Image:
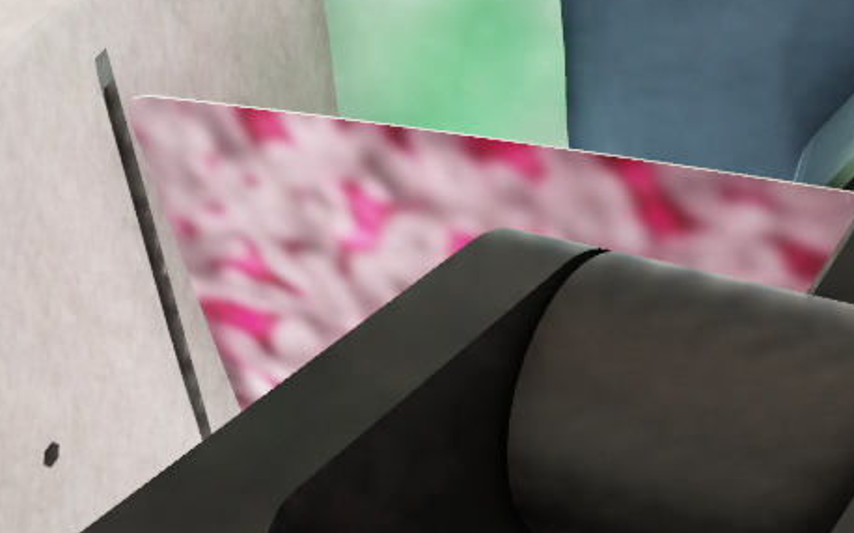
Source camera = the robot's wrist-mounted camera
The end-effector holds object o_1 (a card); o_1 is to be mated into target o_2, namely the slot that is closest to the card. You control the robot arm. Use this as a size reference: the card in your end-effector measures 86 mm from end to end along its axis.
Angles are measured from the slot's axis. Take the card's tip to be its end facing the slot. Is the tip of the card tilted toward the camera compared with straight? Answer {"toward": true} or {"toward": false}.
{"toward": false}

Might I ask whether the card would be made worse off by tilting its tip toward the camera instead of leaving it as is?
No

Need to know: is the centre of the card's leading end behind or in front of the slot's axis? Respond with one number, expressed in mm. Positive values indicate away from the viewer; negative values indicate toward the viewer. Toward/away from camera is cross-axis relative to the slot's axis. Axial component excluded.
-1.7

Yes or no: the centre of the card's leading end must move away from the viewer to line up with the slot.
yes

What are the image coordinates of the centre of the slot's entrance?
[167, 301]

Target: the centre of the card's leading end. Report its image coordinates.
[203, 309]

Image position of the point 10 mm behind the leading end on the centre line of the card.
[277, 326]

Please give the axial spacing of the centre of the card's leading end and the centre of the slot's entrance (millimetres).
5.4

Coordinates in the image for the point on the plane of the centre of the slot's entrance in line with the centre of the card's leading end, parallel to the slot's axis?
[160, 300]
